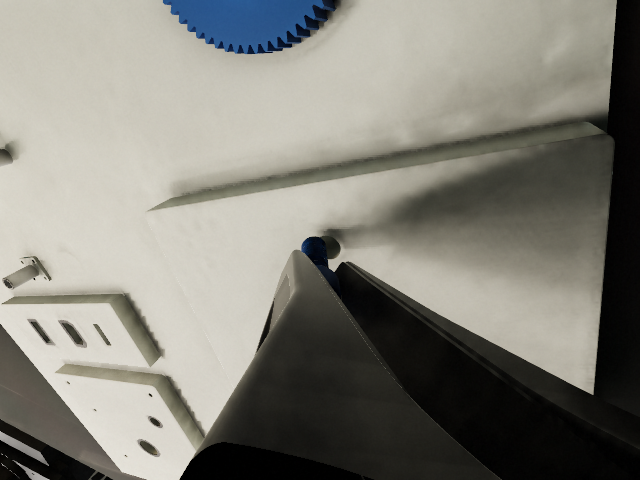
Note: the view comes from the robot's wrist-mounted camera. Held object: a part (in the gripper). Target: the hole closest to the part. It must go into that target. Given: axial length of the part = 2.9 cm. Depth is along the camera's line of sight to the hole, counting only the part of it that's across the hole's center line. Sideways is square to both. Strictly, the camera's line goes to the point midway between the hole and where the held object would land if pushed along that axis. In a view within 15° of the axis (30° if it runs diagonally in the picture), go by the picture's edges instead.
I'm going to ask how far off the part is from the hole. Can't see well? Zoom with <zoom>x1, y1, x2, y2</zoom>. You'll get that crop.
<zoom>270, 200, 370, 300</zoom>
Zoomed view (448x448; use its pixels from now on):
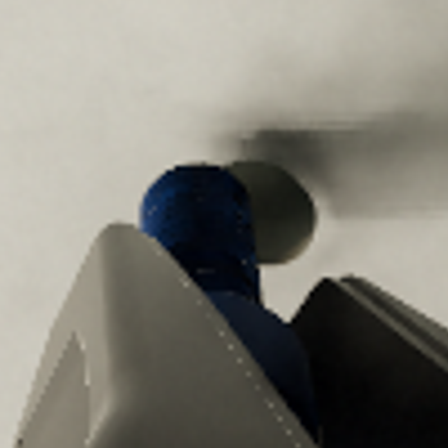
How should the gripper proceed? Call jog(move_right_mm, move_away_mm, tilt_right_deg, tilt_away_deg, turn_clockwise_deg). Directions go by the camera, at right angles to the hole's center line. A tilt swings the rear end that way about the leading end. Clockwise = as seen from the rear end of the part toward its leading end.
jog(4.1, -0.1, -19, 12, 0)
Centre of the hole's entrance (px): (258, 214)
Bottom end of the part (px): (195, 208)
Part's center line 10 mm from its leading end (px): (199, 282)
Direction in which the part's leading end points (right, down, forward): [-0.05, -0.48, 0.87]
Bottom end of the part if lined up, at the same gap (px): (242, 238)
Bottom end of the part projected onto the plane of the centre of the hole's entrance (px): (212, 184)
